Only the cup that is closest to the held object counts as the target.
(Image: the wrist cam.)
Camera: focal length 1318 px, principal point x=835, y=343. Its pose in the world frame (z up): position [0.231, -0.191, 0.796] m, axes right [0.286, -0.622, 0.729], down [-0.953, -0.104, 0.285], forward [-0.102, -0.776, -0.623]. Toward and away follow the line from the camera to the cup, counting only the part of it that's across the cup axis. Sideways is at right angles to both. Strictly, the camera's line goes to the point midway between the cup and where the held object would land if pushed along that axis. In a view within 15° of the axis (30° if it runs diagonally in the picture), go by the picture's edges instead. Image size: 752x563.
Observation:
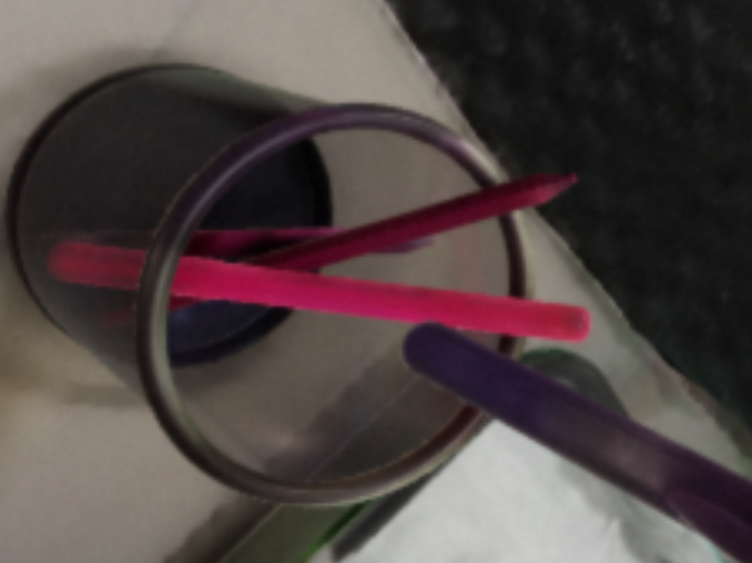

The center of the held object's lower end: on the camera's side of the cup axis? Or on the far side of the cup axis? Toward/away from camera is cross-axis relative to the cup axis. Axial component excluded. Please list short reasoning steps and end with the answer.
Leading end at x=421, y=344, cup at x=362, y=313
Gap along the axis ≈ 35.0 mm
Pushed straight in, it lands at x=334, y=297
Its miss has a component of 32.1 px towards the camera
Scale that way ≈ 4.07 px/mm
Offset = 32.1 / 4.07 = 7.9 mm
So: Camera's side
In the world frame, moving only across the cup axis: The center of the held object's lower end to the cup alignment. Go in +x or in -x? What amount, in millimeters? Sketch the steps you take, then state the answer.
Move down in the image ≈ 0.2 mm, along [-0.95, 0.32, 0.00]
Move away from the camera ≈ 7.9 mm, along [-0.32, -0.95, 0.00]
x: 0.2 × -0.95 + 7.9 × -0.32 = -2.7 mm
So: -x, 2.7 mm
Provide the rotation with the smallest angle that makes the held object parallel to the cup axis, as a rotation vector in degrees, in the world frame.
[1, 0, 0]
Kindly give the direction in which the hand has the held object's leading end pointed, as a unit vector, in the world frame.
[0.00, -0.01, -1.00]
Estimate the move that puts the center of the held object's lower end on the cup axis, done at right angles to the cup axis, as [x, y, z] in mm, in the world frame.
[-2.7, -7.4, 0.0]
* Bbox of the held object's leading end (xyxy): [397, 319, 443, 368]
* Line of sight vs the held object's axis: 35°
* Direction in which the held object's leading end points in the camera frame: [-0.72, -0.28, 0.63]
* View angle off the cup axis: 33°
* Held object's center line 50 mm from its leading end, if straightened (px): x=572, y=425
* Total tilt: 1°
